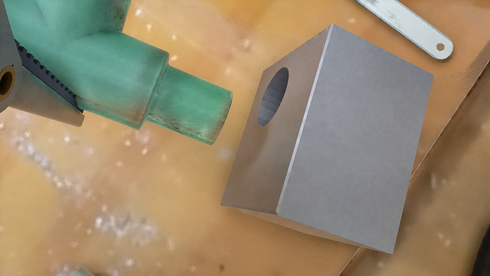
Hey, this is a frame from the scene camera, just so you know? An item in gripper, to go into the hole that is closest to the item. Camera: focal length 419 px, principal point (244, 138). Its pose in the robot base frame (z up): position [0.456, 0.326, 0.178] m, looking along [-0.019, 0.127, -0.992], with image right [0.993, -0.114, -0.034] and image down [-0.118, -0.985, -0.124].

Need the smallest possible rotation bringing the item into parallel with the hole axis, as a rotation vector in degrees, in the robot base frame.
[2, 4, 0]
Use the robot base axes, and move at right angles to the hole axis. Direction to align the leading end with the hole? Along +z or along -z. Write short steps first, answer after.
Move down in the image ≈ -14.0 mm, along [-0.49, -0.86, -0.17]
Move farther from the camera ≈ 8.7 mm, along [-0.23, 0.31, -0.92]
z: -14.0 × -0.17 + 8.7 × -0.92 = -5.6 mm
=> -z
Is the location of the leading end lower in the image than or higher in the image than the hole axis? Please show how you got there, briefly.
Leading end at (222, 118), hole at (272, 96)
Gap along the axis ≈ 16.2 mm
Pushed straight in, it lands at (264, 135)
Its miss has a component of 39.0 px down in the image
Scale that way ≈ 2.79 px/mm
Offset = 39.0 / 2.79 = 14.0 mm
=> lower
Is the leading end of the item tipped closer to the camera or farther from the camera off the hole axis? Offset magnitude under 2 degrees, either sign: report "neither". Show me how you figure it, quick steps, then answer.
If it were straight, the item would be seen about 78° from end-on
It's seen about 82° from end-on
Its rear end leans 82 - 78 = 4° farther from the camera, so its leading end points closer to the camera
=> closer
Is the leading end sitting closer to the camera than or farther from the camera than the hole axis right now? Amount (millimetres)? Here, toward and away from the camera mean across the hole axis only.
8.7 mm closer
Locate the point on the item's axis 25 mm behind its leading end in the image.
(151, 91)
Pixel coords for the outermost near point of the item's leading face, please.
(225, 122)
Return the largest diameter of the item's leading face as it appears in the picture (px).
59
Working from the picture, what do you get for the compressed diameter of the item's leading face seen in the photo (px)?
8
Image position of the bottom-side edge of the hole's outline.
(260, 126)
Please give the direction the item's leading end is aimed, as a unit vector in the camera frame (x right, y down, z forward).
[0.91, 0.35, 0.21]
